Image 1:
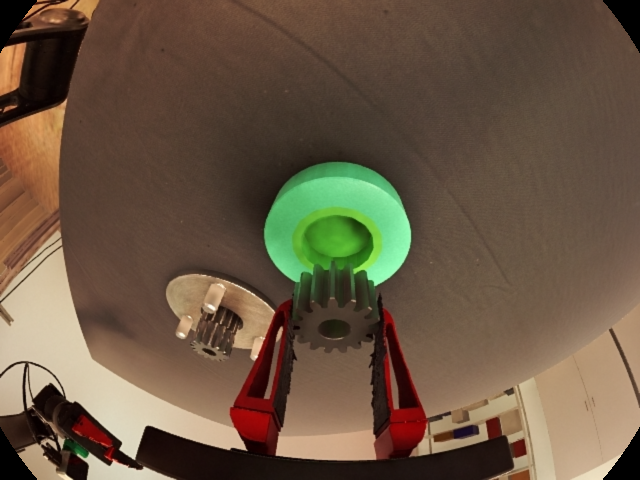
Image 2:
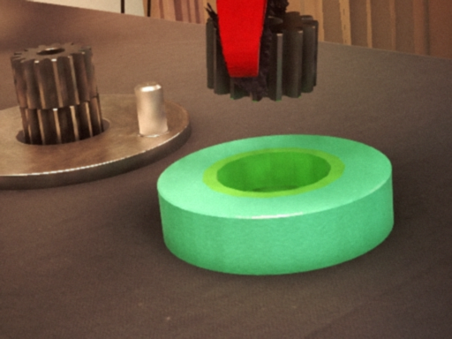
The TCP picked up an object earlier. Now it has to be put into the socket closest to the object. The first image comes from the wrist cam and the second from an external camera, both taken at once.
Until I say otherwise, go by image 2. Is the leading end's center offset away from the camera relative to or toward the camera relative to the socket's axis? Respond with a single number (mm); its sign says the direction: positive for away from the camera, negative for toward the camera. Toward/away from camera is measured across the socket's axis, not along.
0.1
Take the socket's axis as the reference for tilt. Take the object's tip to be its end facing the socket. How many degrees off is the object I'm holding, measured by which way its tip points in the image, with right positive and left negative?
-5°
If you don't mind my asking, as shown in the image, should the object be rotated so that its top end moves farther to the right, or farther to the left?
Its top end should move 5° farther to the left.
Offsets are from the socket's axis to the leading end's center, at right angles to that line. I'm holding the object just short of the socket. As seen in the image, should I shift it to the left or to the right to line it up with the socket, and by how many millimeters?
To the right, 2.0 mm
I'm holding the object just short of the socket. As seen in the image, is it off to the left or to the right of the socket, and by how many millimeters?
To the left, 2.0 mm
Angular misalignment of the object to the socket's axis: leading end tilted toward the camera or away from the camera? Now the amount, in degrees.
Away, 2 degrees
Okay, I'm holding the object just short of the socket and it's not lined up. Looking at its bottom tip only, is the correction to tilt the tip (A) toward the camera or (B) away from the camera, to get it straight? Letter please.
A
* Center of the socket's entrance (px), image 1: [337, 246]
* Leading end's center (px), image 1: [334, 291]
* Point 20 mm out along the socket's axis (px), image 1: [335, 268]
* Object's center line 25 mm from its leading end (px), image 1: [334, 329]
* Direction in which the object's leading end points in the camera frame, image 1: [0.05, -0.54, 0.84]
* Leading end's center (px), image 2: [261, 84]
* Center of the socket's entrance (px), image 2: [273, 170]
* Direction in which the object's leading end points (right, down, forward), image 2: [0.00, 0.93, 0.38]
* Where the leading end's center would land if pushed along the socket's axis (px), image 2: [268, 171]
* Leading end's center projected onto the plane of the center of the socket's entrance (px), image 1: [337, 248]
